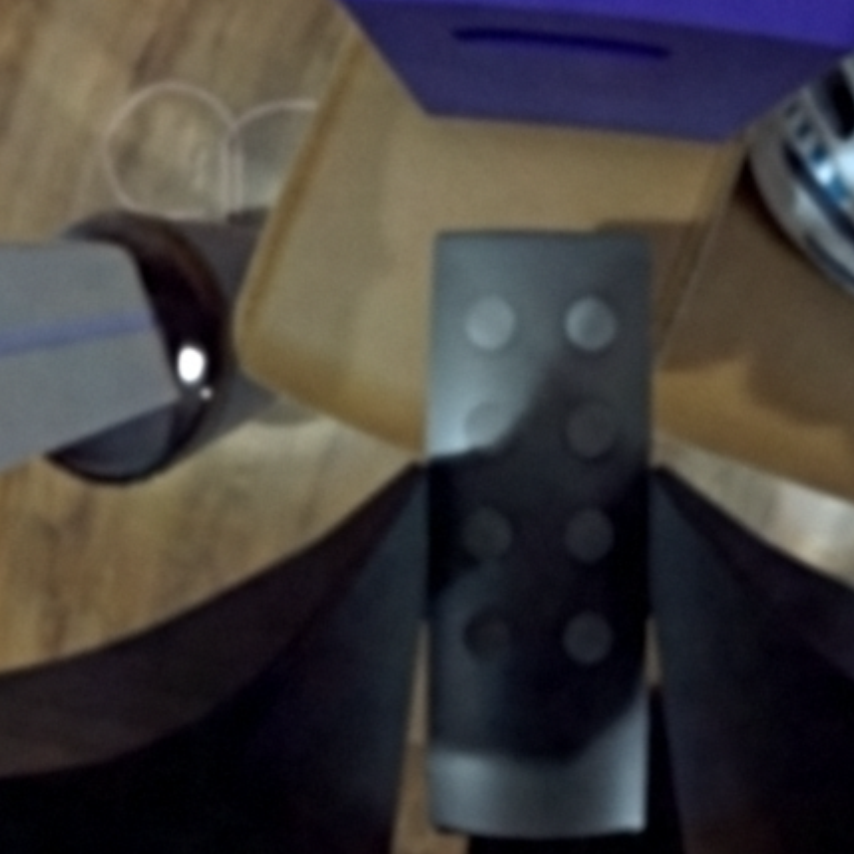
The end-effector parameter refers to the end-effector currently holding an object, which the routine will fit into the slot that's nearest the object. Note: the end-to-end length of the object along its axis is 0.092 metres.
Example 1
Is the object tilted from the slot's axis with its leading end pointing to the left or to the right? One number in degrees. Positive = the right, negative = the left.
-4

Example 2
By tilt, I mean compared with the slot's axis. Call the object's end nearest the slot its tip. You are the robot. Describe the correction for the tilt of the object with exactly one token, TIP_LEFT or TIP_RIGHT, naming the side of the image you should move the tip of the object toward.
TIP_RIGHT

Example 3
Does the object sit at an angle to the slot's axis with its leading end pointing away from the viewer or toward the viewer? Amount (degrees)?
12 degrees away

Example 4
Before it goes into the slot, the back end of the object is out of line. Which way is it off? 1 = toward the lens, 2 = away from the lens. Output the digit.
1

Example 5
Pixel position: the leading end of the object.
(542, 235)

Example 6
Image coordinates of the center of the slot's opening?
(561, 42)

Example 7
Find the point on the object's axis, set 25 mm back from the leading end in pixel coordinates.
(539, 403)

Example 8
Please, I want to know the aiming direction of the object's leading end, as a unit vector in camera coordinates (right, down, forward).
[0.01, -0.98, 0.18]

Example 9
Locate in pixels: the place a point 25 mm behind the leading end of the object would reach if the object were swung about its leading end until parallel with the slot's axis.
(526, 400)

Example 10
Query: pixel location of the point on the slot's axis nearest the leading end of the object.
(542, 234)
